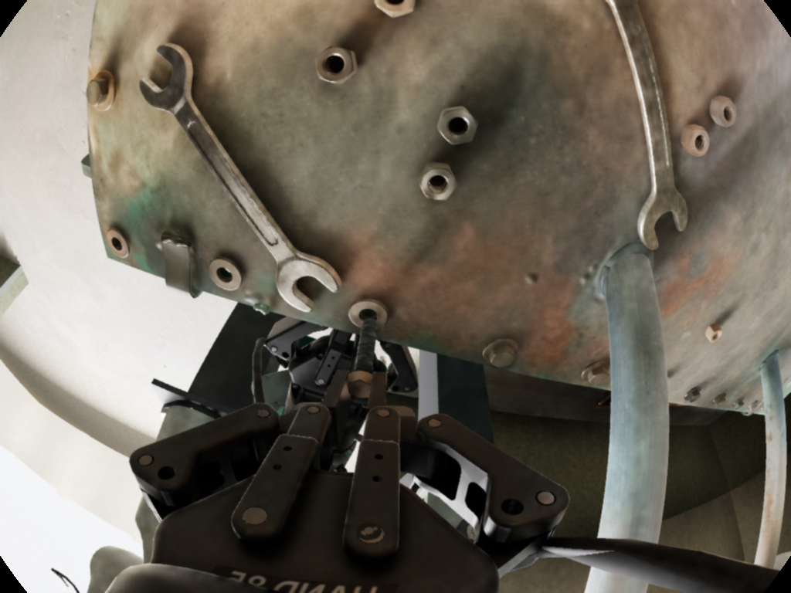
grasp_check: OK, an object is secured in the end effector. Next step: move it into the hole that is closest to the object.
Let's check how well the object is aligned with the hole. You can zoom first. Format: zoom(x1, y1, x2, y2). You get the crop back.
zoom(330, 280, 430, 380)
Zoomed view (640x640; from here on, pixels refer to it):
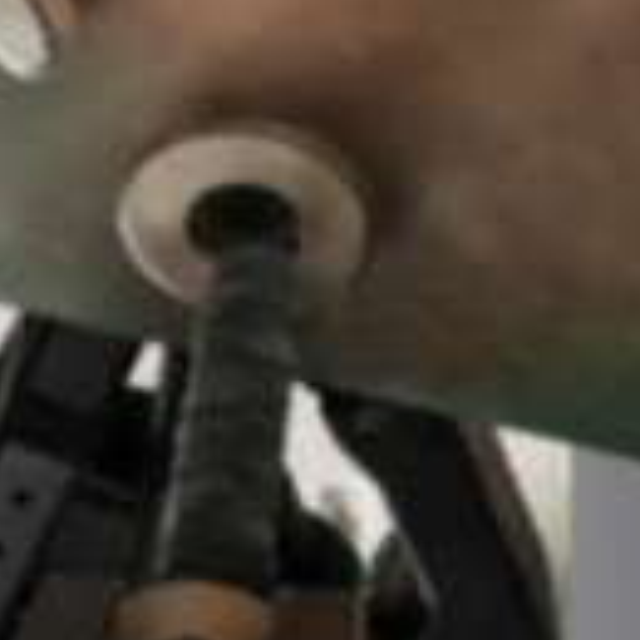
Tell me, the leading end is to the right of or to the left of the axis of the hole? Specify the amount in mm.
right, 1.8 mm
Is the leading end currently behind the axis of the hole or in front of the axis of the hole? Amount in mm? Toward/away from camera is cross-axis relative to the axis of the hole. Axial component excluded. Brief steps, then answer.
Leading end at (257, 273), hole at (245, 227)
Gap along the axis ≈ 2.8 mm
Pushed straight in, it lands at (260, 252)
Its miss has a component of 21.6 px away from the viewer
Scale that way ≈ 8.03 px/mm
Offset = 21.6 / 8.03 = 2.7 mm
So: behind, 2.7 mm
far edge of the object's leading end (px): (250, 308)
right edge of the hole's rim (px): (306, 239)
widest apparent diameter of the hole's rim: 123 px
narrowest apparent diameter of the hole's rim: 90 px
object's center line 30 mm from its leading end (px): (219, 536)
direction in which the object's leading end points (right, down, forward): [0.05, -0.64, 0.77]
